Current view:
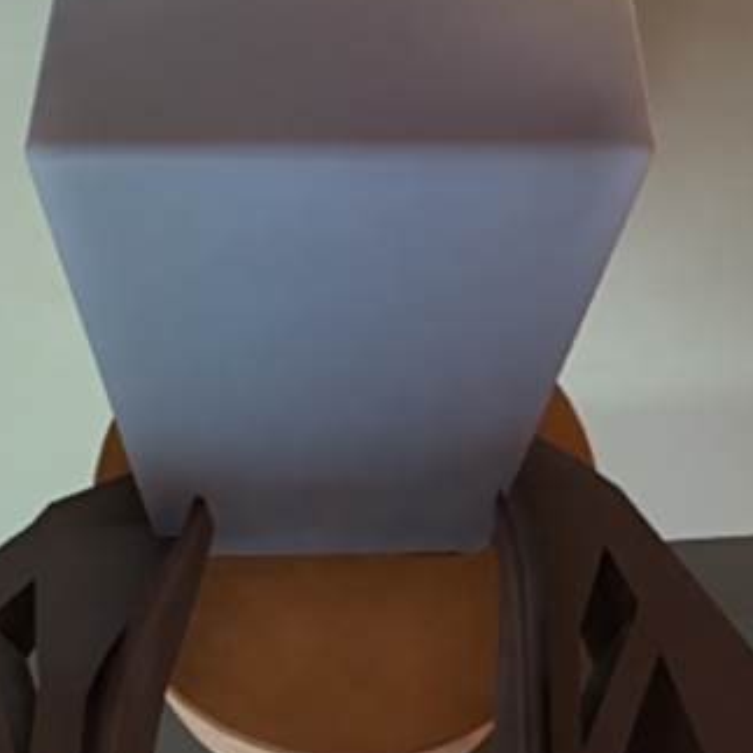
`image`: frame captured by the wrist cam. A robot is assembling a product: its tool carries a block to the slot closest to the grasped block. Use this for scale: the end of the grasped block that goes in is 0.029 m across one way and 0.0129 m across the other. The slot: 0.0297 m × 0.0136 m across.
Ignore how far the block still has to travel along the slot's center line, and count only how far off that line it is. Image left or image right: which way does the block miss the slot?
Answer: Image left

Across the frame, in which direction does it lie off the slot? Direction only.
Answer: left

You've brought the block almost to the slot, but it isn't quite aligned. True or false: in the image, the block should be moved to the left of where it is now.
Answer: False

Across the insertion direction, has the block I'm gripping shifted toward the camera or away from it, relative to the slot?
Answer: It has shifted toward the camera.

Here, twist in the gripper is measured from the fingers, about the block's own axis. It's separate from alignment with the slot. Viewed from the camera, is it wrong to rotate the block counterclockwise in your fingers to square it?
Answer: Yes

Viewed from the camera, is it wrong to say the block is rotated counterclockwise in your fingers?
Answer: No

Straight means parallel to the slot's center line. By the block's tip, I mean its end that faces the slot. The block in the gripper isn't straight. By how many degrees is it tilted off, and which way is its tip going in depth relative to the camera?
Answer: 4°, tip toward the camera

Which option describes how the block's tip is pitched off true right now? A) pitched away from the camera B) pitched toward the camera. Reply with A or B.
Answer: B

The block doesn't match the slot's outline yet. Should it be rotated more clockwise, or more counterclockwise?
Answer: It should be rotated more clockwise.

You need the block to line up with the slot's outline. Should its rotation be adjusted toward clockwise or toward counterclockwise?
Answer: It should be adjusted toward clockwise.

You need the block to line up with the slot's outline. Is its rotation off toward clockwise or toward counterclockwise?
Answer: It's off toward counterclockwise.
